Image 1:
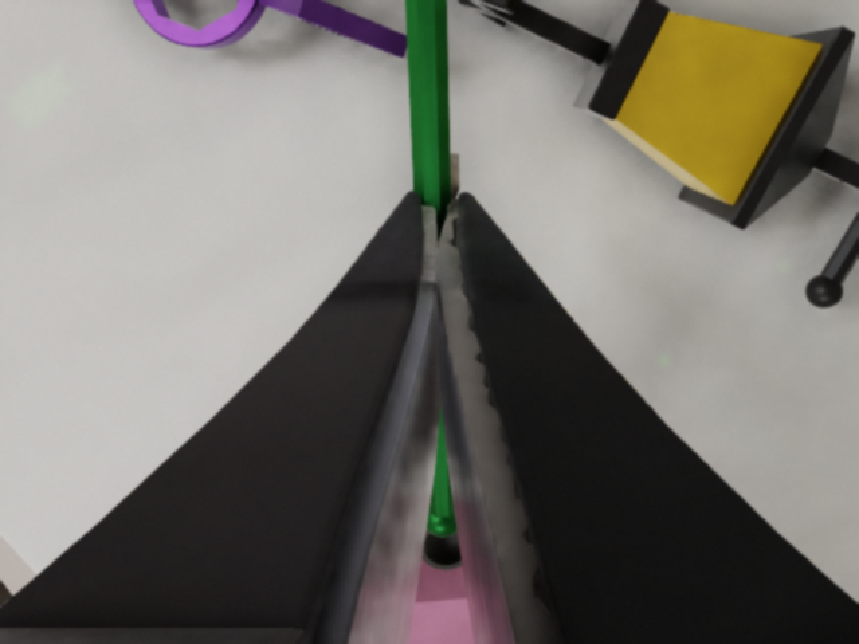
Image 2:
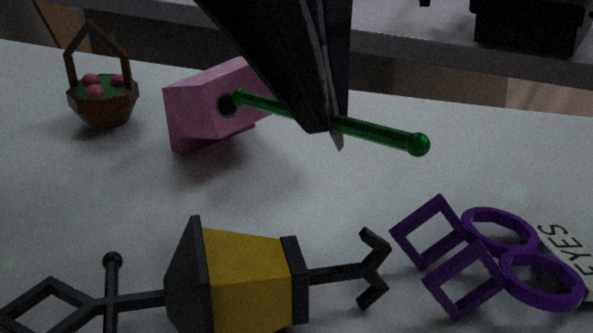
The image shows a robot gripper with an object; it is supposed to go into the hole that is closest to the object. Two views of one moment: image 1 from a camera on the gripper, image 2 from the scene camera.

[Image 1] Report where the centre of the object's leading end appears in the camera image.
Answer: [443, 532]

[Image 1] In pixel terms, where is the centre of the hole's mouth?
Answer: [445, 546]

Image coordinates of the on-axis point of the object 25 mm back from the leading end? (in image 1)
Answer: [438, 375]

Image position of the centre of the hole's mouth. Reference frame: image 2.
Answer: [227, 105]

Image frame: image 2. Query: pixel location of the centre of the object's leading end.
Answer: [236, 95]

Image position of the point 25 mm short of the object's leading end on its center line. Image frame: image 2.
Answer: [284, 108]

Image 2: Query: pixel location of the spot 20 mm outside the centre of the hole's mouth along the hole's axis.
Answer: [260, 104]

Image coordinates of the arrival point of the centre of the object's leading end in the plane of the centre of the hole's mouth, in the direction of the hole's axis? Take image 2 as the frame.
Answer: [225, 96]

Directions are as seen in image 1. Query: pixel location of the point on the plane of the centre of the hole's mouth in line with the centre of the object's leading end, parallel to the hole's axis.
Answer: [444, 562]

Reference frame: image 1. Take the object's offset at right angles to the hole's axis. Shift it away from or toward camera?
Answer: Away

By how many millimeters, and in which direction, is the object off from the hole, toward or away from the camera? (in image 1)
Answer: 2.8 mm toward the camera

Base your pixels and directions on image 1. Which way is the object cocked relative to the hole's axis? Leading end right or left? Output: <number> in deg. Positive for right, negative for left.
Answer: 0

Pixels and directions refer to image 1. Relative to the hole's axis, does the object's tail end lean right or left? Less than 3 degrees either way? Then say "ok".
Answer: ok

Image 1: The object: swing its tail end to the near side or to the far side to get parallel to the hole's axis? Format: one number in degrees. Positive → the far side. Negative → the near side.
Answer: -10

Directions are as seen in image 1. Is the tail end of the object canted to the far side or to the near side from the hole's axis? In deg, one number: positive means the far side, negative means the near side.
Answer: 10
